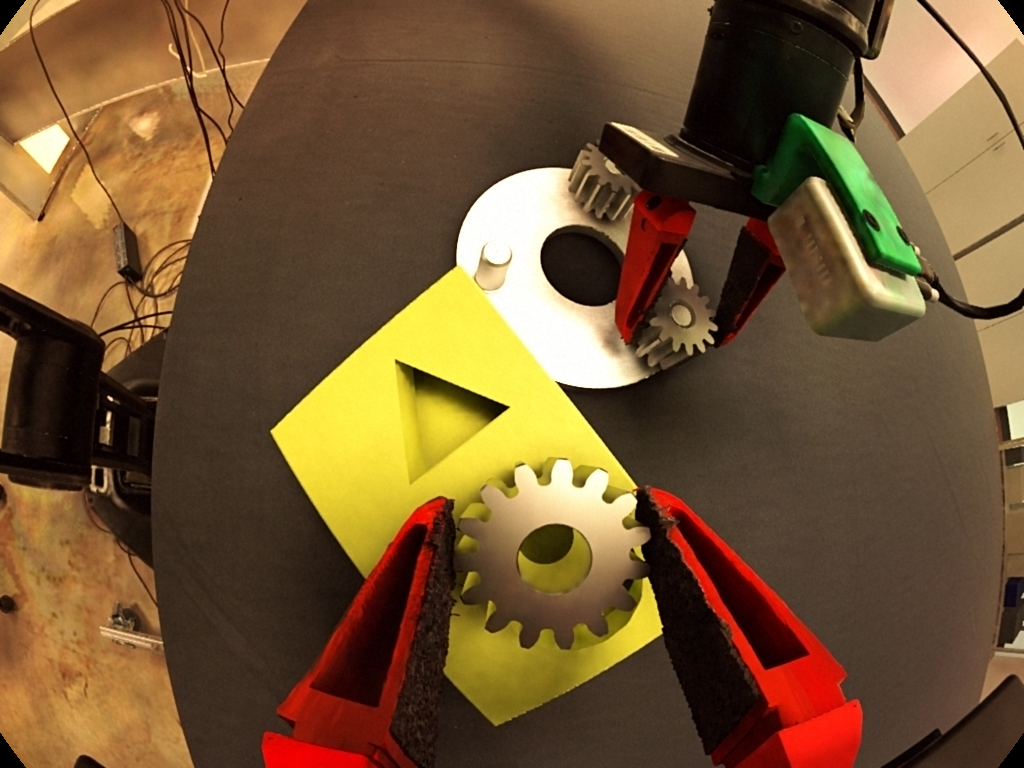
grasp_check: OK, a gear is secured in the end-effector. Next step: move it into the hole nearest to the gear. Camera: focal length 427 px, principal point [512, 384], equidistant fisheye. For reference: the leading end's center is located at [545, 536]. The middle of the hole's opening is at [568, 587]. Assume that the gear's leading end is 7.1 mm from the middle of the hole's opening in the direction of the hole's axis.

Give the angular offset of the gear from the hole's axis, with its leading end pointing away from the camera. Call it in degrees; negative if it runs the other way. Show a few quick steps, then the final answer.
If it were straight, the gear would be seen about 16° from end-on
It's seen about 12° from end-on
Its rear end leans 16 - 12 = 4° nearer to the camera, so its leading end points further from the camera
So: 4
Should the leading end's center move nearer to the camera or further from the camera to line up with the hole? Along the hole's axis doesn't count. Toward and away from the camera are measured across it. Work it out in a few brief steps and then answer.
Leading end at [545, 536], hole at [568, 587]
Gap along the axis ≈ 7.1 mm
Pushed straight in, it lands at [546, 529]
Its miss has a component of 56.5 px nearer to the camera
Scale that way ≈ 3.28 px/mm
Offset = 56.5 / 3.28 = 17.2 mm
So: further
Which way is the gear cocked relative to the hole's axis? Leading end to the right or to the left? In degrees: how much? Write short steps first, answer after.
Leading end at [545, 536]
20 mm back along its center line: [552, 554]
If it were straight, that would be at [540, 561]
The difference has a component of 11.5 px to the right
At about 4.63 px/mm, that's 11.5 / 4.63 = 2.5 mm
Its rear end leans asin(2.5 / 20) = 7° that way, so its leading end points to the left
So: left, 7°
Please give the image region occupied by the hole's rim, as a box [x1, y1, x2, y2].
[493, 516, 642, 650]
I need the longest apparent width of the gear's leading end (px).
160 px
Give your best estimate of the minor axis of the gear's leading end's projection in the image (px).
153 px
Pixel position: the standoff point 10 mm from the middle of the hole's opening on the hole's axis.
[568, 601]
